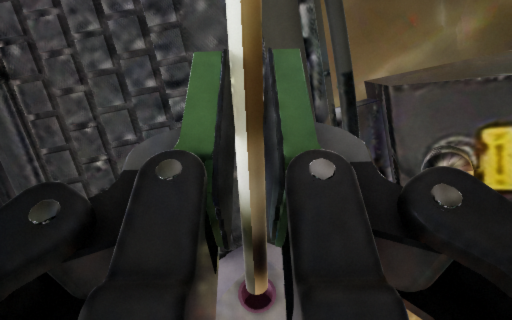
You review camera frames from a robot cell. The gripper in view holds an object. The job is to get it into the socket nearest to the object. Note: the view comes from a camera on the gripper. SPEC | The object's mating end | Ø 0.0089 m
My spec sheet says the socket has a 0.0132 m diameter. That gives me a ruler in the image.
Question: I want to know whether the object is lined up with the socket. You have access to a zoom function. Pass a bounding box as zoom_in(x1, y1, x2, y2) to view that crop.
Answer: zoom_in(200, 190, 330, 320)
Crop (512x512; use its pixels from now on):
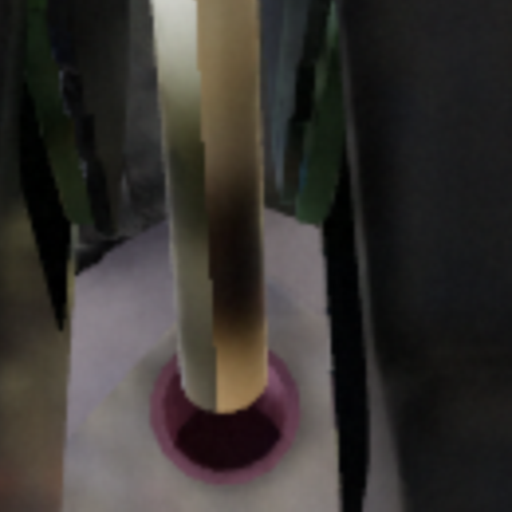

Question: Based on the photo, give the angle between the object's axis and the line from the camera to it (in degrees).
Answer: 39.6 deg

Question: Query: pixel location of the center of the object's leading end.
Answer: (224, 376)

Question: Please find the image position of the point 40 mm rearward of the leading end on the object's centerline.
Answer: (209, 63)

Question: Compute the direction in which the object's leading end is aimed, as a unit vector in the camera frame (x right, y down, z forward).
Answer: [0.03, 0.87, 0.50]

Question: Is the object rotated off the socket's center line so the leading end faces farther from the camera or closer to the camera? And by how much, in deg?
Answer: Closer, 16.8 deg

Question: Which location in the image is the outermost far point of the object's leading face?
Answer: (221, 341)

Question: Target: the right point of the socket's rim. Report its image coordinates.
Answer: (287, 401)

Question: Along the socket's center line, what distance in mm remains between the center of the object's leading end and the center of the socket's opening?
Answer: 7.8 mm

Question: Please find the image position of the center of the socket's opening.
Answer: (225, 406)

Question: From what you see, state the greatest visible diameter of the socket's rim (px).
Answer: 126 px

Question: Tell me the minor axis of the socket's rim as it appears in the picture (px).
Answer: 123 px
